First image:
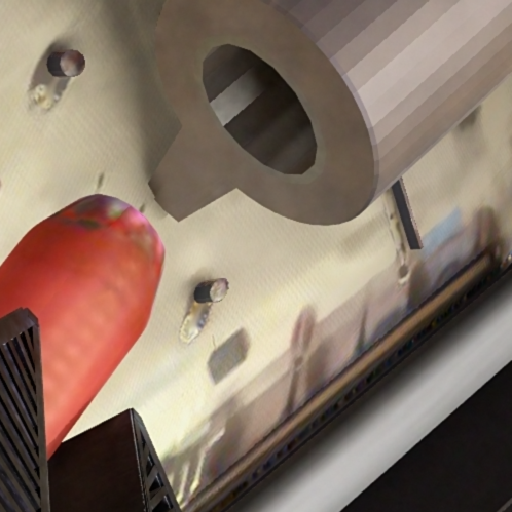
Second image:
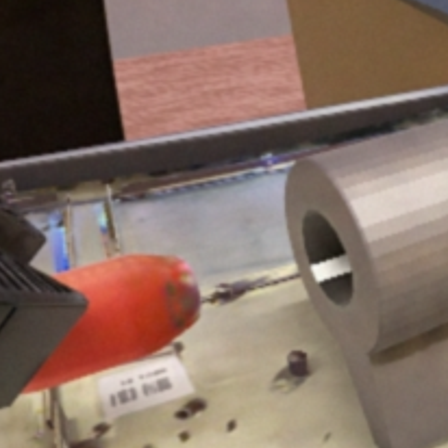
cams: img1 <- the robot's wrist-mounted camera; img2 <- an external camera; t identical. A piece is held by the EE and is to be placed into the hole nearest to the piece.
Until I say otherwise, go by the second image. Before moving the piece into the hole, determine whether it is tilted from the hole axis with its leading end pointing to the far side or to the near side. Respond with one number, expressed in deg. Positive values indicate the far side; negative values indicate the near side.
11

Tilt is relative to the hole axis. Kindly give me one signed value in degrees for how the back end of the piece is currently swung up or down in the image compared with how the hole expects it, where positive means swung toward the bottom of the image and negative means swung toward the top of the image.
+4°
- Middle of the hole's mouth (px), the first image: [257, 112]
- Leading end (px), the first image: [130, 220]
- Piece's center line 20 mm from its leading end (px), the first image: [54, 320]
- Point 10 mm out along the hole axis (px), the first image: [215, 148]
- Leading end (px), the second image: [190, 283]
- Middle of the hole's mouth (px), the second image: [326, 259]
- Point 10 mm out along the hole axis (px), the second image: [285, 272]
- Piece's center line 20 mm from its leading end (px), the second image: [102, 314]
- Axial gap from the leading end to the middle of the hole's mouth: 30.6 mm
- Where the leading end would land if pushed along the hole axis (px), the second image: [322, 244]
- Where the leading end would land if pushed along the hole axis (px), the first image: [266, 103]

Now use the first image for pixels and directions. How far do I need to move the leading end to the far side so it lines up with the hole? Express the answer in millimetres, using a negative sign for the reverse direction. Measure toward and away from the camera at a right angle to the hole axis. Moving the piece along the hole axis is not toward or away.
3.6

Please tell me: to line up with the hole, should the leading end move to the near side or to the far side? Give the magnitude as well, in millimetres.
Far side, 3.6 mm
